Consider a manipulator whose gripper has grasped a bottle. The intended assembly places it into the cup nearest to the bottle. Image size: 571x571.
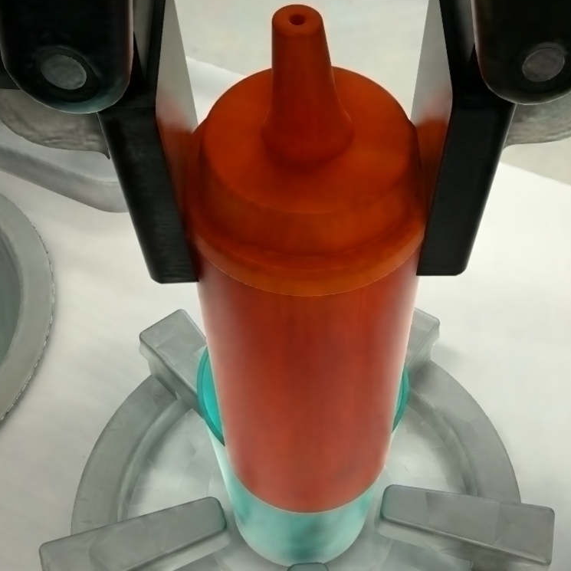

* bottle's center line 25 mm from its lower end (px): [310, 377]
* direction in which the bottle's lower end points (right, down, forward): [-0.06, 0.62, 0.78]
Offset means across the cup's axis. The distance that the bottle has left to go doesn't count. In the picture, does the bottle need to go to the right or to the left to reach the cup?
It needs to go to the left.
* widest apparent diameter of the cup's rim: 200 px
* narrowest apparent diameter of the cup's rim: 170 px
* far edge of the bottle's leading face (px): [309, 369]
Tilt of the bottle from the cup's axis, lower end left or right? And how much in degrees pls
1° left
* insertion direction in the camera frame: [-0.05, 0.63, 0.78]
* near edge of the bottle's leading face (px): [305, 516]
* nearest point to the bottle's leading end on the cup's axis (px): [303, 371]
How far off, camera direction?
16.9 mm too close to the camera.
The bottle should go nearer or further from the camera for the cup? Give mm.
Further, 16.9 mm.
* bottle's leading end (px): [307, 438]
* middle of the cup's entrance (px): [303, 377]
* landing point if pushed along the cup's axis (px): [307, 443]
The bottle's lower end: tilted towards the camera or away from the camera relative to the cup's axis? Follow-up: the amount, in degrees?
0°
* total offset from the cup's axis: 16.9 mm
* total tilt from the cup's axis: 1°
